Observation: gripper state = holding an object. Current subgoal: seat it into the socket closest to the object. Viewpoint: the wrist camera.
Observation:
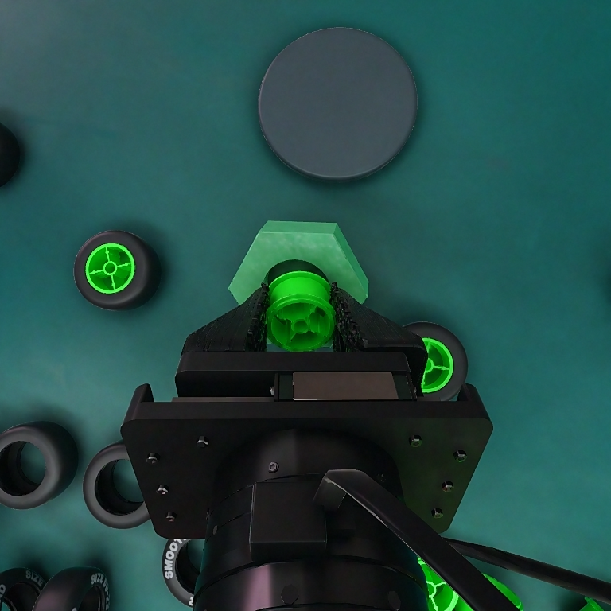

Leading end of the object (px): [299, 298]
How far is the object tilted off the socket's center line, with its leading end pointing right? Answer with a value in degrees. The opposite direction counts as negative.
-13.4
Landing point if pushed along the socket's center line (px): [301, 292]
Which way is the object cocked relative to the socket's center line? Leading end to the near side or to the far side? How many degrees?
Near side, 7.7°
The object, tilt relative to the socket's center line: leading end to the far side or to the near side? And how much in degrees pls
Near side, 7.7°
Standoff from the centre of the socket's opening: 7.3 mm
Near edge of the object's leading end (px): [311, 271]
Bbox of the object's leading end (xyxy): [264, 269, 333, 325]
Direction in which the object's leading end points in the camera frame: [-0.04, -0.60, 0.80]
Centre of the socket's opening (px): [296, 292]
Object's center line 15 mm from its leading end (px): [300, 317]
